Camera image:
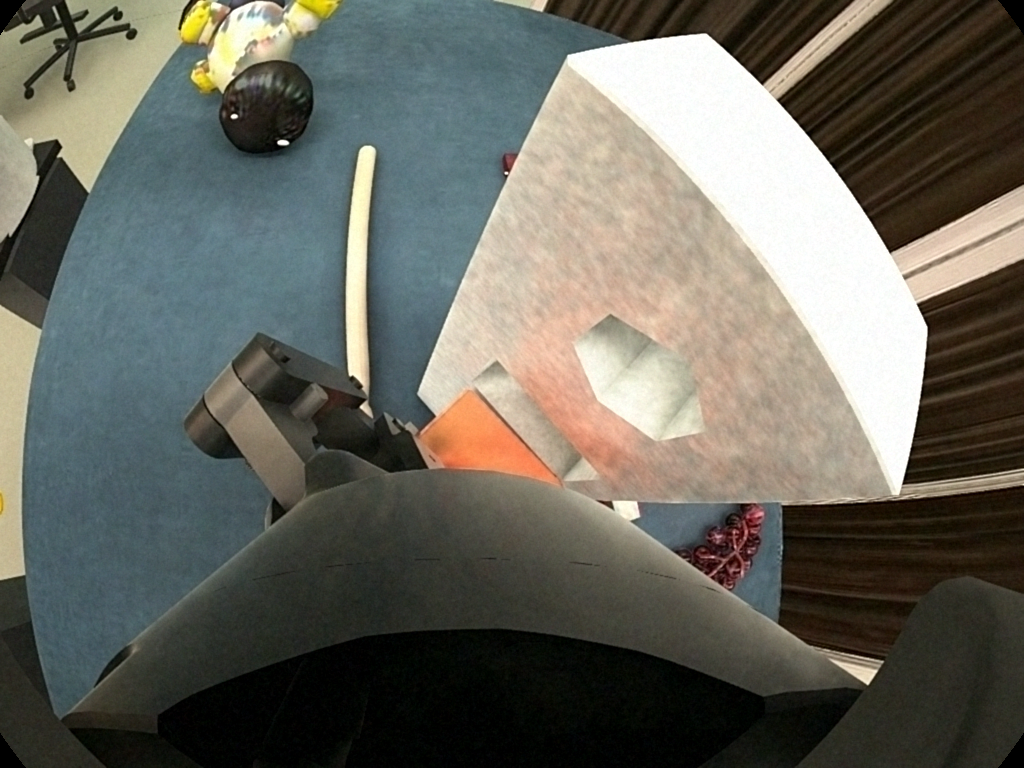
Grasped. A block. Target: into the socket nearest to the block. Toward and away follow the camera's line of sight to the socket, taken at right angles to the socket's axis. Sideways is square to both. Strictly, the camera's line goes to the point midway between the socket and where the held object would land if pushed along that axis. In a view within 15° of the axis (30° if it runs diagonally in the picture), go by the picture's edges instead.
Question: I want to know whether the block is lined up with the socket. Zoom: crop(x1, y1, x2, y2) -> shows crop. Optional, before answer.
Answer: crop(420, 300, 680, 560)
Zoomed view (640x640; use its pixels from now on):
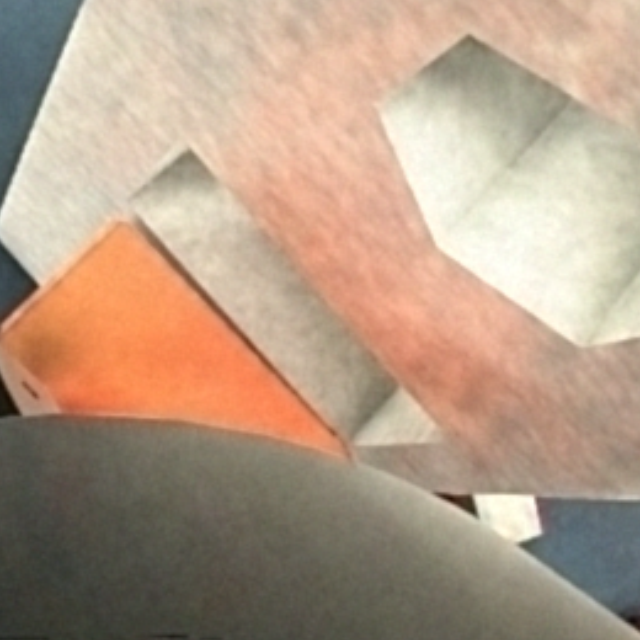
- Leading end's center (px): (241, 341)
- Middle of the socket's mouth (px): (274, 311)
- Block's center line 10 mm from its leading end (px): (198, 383)
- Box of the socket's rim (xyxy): [125, 137, 451, 445]
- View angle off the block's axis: 87 deg
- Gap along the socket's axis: 6 mm
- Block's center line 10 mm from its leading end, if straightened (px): (199, 382)
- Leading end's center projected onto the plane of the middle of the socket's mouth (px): (267, 317)
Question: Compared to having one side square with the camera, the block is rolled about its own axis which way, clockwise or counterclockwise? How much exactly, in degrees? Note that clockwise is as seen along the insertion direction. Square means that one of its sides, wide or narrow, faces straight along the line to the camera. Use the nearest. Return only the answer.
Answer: 11 deg clockwise
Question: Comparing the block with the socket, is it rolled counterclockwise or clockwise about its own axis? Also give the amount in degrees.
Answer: 3 deg clockwise
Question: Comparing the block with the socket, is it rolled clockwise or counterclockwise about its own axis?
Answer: Clockwise
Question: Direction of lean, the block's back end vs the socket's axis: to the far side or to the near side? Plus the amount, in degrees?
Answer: 14 deg to the far side
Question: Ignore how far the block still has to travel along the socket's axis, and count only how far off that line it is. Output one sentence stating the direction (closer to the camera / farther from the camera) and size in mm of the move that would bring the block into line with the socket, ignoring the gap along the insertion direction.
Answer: Move it 5 mm closer to the camera.
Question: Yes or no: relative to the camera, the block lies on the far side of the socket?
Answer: Yes
